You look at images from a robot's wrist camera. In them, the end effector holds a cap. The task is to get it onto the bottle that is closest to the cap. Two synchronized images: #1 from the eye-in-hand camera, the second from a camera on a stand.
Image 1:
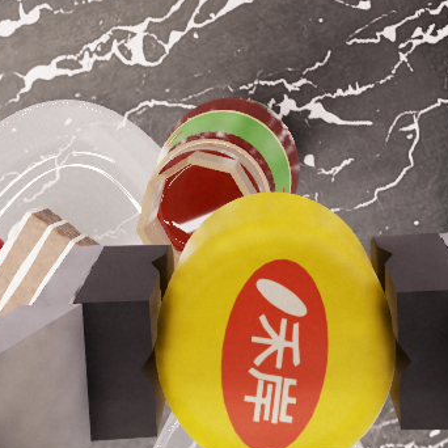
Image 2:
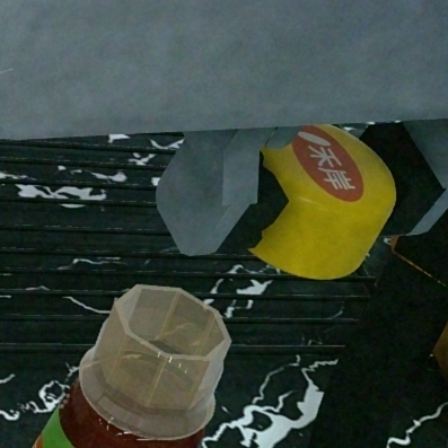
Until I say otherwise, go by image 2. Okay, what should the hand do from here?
Swing the cap's back end 4° to the left and 4° away from the viewer, pivoting on its leading end. Move the cap 14.9 mm to the left and 6.5 mm toward the viewer. Then guide it straight on.
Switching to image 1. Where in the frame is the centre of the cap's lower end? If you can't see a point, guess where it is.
(273, 294)
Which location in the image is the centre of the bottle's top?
(198, 220)
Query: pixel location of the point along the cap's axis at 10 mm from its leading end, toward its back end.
(274, 326)
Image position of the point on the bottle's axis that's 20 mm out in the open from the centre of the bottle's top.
(183, 244)
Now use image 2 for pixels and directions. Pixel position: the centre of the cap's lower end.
(292, 226)
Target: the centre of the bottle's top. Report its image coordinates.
(173, 321)
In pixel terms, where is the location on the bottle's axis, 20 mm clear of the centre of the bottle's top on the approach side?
(203, 245)
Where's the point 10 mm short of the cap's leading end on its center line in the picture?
(312, 188)
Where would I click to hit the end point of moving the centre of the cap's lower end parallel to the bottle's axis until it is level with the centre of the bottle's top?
(245, 332)
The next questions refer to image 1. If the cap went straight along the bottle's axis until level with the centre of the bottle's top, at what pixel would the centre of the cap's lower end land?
(272, 247)
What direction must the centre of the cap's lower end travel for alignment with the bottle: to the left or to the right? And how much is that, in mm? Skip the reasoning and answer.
15.4 mm left
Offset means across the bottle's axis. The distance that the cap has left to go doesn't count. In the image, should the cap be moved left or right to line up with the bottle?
Left
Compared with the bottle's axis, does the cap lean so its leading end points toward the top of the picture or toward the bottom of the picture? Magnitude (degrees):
6° up
